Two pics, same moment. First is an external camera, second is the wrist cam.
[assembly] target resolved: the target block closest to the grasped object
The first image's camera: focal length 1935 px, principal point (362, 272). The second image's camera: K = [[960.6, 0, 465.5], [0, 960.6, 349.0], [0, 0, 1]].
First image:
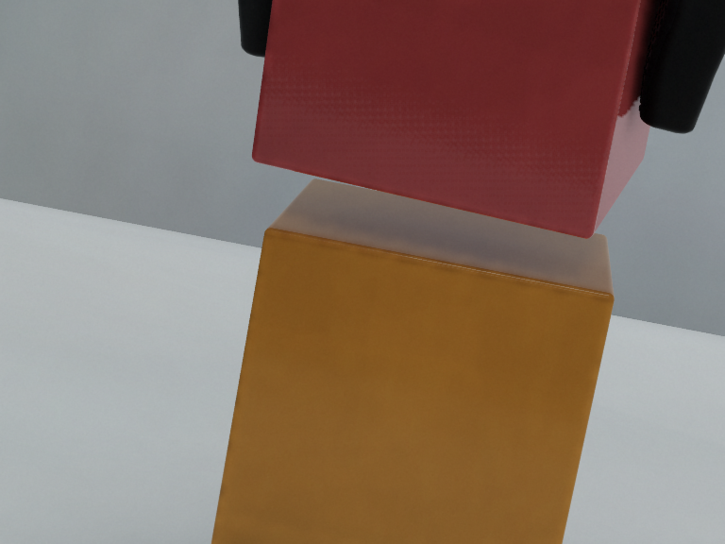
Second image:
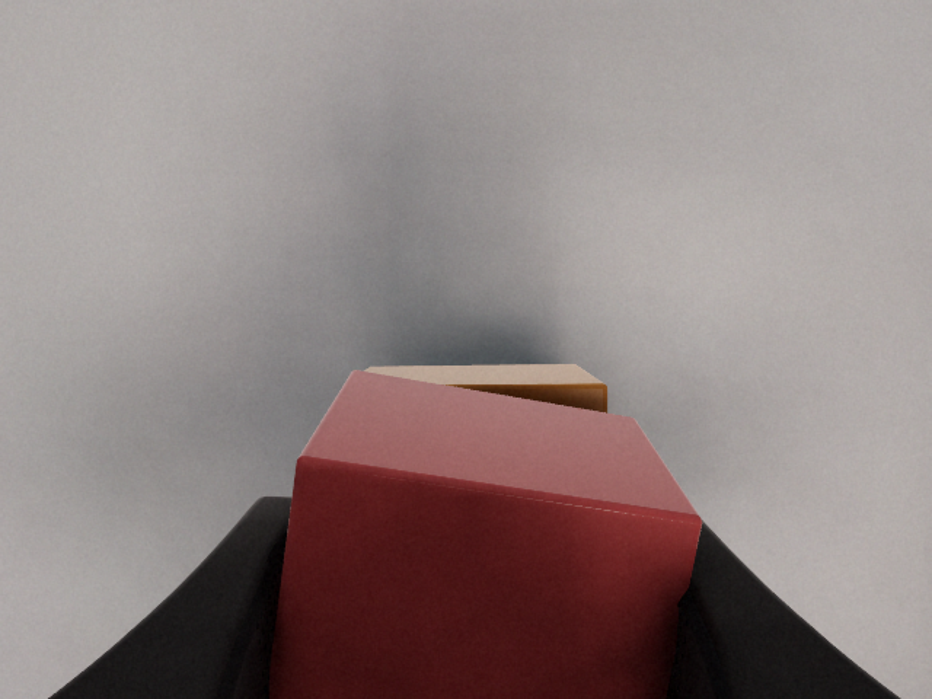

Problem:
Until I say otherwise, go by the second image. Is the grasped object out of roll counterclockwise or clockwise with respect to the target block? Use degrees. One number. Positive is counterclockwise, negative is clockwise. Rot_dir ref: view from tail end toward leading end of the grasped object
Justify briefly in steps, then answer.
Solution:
Across its leading end, its midline runs from (332, 507) to (611, 548)
Matched to the target block, that would run from (331, 528) to (614, 527)
So it's rolled about 9° clockwise
Final answer: -9

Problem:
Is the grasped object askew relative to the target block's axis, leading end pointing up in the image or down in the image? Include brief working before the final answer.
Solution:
Leading end at (472, 528)
30 mm back along its center line: (472, 626)
If it were straight, that would be at (474, 594)
The difference has a component of 32.8 px down in the image
At about 8.86 px/mm, that's 32.8 / 8.86 = 3.7 mm
Its tail end leans asin(3.7 / 30) = 7° that way, so its leading end points up in the image
Final answer: up

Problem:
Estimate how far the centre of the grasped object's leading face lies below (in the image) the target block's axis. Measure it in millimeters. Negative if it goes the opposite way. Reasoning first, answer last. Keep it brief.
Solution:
Leading end at (472, 528), target block at (475, 517)
Gap along the axis ≈ 8.4 mm
Pushed straight on, it lands at (472, 514)
Its miss has a component of 2.4 px up in the image
Scale that way ≈ 6.57 px/mm
Offset = 2.4 / 6.57 = 0.4 mm
Final answer: -0.4

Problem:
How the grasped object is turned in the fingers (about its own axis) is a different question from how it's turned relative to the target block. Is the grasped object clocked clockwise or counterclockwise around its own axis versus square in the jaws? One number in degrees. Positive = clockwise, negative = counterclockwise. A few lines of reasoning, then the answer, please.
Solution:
Across its leading end, its midline runs from (332, 507) to (611, 548)
Square in the fingers, that would run from (331, 525) to (614, 530)
So it's rolled about 8° clockwise
Final answer: 8
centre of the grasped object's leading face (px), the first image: (459, 162)
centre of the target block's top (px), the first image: (449, 230)
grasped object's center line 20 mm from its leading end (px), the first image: (487, 1)
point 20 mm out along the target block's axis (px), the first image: (480, 69)
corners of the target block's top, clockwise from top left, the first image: (309, 176), (610, 233), (617, 296), (262, 227)
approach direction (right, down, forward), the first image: [-0.17, 0.96, 0.21]
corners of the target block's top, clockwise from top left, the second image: (338, 384), (610, 382), (609, 647), (342, 649)
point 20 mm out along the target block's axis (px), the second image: (476, 552)
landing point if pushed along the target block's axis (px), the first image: (446, 229)
